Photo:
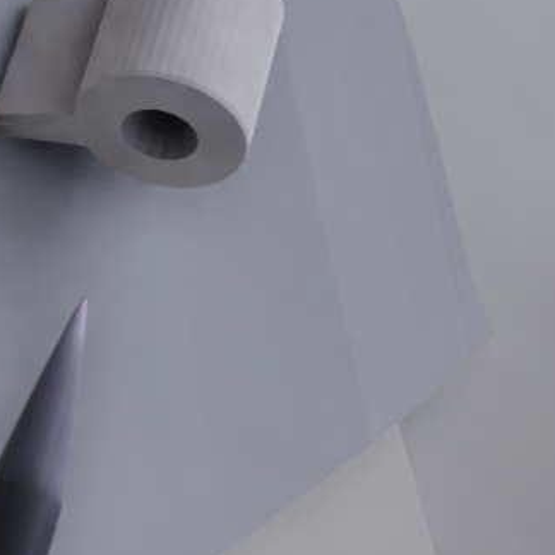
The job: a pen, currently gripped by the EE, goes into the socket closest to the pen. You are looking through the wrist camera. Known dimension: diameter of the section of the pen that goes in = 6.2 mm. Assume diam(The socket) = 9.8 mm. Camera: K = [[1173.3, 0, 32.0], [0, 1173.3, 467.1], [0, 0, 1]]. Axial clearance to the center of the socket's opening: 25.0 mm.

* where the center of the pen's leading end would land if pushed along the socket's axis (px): (136, 126)
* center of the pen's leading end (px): (84, 299)
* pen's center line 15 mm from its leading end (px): (49, 413)
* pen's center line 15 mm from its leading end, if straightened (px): (49, 413)
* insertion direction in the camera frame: [0.27, -0.91, 0.32]

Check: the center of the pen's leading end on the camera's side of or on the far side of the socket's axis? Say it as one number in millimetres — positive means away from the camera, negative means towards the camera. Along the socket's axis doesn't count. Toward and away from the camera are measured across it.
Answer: -0.5
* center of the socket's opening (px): (159, 135)
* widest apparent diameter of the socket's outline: 79 px
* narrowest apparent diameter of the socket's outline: 47 px
